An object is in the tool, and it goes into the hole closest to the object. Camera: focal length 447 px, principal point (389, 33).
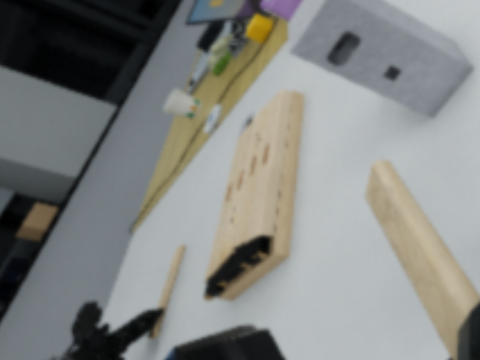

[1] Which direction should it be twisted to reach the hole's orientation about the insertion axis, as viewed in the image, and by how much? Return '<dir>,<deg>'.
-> clockwise,20.7
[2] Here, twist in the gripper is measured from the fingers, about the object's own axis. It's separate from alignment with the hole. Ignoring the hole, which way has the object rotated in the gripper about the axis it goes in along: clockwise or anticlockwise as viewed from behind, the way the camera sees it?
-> anticlockwise
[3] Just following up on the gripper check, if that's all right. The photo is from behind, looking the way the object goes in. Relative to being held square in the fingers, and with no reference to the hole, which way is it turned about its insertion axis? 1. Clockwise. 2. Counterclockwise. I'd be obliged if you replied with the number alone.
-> 2
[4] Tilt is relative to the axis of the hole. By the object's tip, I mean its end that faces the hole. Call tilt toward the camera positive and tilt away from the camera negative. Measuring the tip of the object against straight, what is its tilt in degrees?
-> -2.4°
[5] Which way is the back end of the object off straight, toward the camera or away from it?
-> Toward the camera, by 2.4°.
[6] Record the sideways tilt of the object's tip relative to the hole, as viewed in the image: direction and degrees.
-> Left, 12.1°
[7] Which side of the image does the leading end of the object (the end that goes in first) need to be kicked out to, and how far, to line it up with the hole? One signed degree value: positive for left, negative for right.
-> -12.1°
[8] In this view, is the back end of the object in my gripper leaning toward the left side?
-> No
